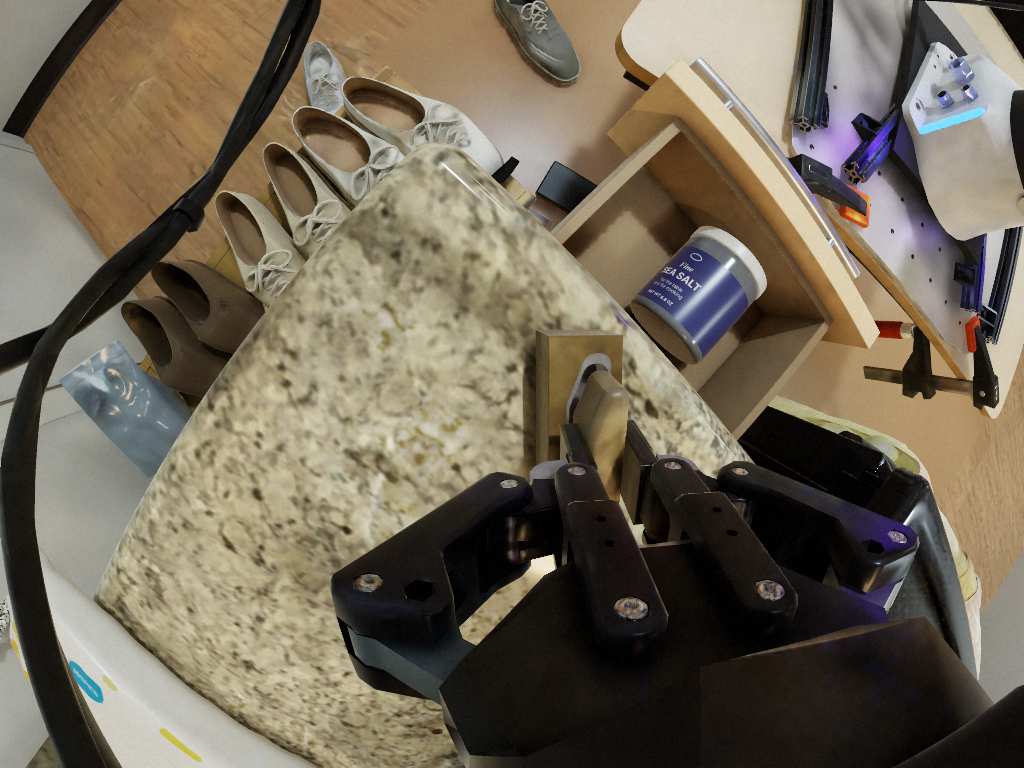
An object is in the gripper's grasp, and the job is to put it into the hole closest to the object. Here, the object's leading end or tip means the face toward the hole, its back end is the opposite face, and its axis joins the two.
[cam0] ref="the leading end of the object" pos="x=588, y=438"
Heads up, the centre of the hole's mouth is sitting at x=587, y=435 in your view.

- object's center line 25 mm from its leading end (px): x=601, y=467
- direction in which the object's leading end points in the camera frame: [-0.03, -0.28, 0.96]
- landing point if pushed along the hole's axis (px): x=586, y=436

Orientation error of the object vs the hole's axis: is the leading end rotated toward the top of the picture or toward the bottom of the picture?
up

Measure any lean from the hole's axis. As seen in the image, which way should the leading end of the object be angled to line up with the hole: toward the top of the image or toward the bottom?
bottom

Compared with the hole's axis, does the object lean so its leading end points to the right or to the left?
right
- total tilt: 7°
